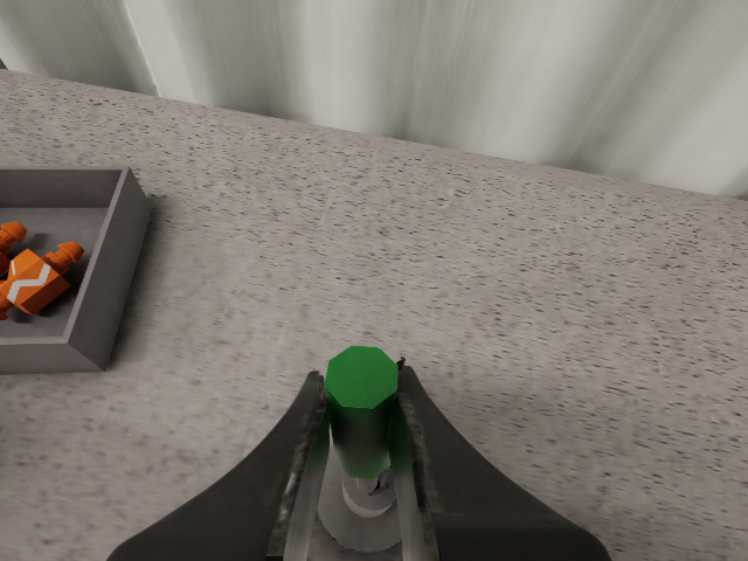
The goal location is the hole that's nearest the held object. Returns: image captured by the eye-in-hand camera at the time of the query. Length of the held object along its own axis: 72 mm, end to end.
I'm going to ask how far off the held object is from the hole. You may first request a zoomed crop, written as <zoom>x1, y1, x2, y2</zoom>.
<zoom>310, 420, 440, 550</zoom>
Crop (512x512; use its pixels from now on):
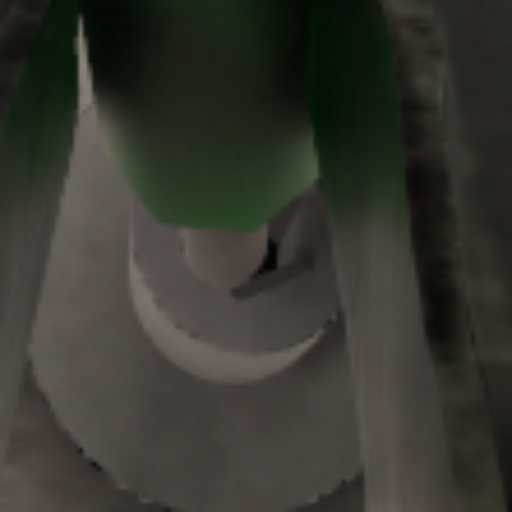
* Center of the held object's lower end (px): x=226, y=272
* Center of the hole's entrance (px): x=252, y=218
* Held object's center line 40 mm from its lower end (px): x=216, y=71
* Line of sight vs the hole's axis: 9°
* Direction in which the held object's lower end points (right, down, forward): [0.01, 0.70, 0.72]
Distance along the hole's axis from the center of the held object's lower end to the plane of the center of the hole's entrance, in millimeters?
Unclear from nearly end-on: probably 0 to 10 mm. A look from the side would help.
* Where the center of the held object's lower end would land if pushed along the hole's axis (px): x=224, y=277
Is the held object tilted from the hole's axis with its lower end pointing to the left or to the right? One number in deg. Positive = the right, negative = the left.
4
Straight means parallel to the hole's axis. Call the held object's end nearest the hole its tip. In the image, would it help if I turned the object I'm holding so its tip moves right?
No
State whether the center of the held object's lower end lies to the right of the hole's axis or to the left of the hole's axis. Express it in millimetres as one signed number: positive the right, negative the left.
-2.5
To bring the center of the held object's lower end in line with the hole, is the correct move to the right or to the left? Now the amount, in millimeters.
Right, 2.5 mm
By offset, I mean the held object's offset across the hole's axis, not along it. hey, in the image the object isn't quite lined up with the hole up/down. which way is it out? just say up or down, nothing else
down
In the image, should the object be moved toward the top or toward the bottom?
Top
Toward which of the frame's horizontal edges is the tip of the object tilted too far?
Toward the bottom edge
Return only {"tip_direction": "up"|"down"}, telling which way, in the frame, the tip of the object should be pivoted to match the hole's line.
{"tip_direction": "up"}
